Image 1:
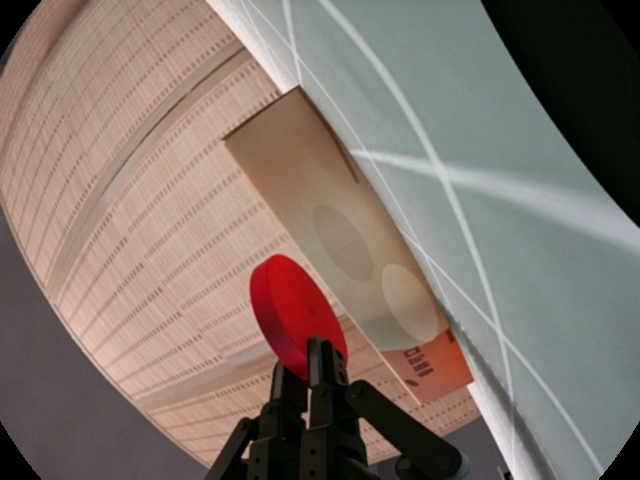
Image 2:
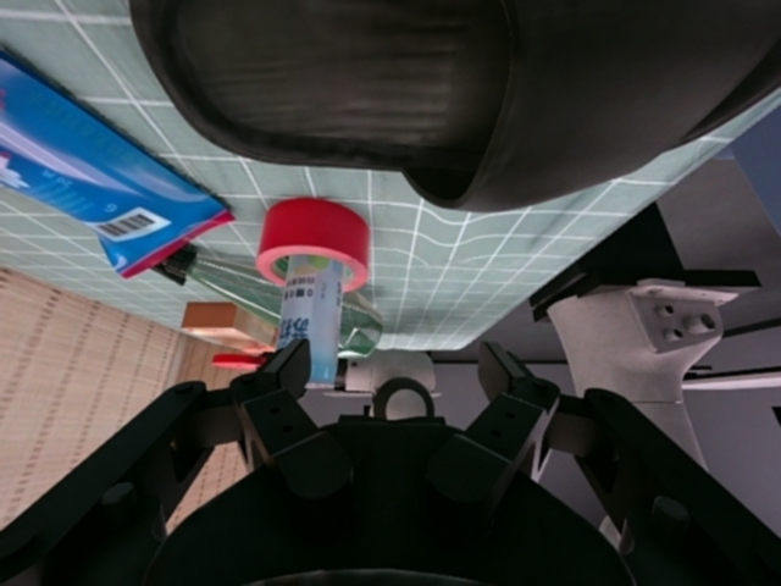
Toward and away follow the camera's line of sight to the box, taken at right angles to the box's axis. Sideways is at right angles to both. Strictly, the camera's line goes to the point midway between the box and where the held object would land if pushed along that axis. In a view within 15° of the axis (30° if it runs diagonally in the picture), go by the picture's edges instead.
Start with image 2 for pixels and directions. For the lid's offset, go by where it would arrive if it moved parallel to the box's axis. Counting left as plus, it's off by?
-7.3 mm
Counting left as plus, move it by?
7.3 mm
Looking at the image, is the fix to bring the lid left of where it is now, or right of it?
The fix is to bring it left.
